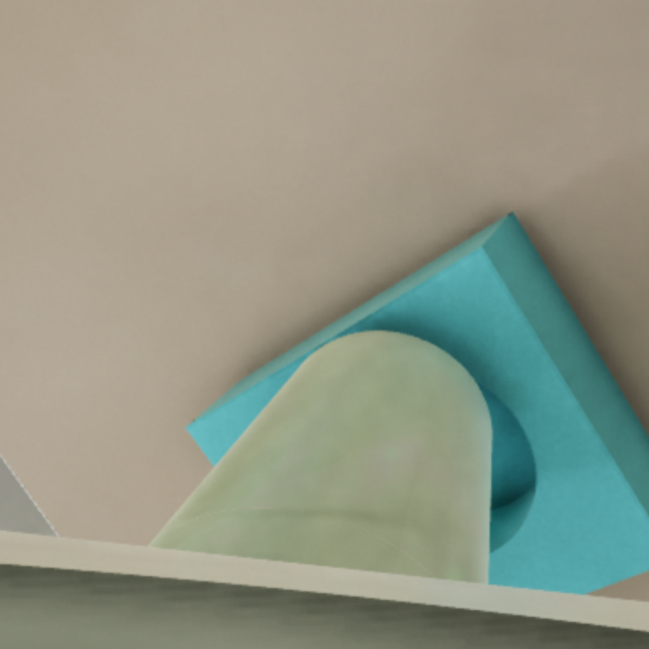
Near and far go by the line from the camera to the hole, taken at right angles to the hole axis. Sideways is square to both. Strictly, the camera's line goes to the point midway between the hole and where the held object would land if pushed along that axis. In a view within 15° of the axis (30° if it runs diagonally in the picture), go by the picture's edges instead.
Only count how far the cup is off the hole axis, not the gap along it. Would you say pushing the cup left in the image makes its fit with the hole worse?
Yes
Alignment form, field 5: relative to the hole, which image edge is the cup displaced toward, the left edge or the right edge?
Left edge
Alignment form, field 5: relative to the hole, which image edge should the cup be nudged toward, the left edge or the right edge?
Right edge
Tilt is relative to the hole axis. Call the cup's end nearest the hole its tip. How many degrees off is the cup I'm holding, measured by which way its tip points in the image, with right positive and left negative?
-8°
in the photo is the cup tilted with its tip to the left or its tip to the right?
left
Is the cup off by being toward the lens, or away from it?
Toward the lens, 11.9 mm.
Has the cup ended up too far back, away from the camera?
No
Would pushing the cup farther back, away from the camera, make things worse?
No
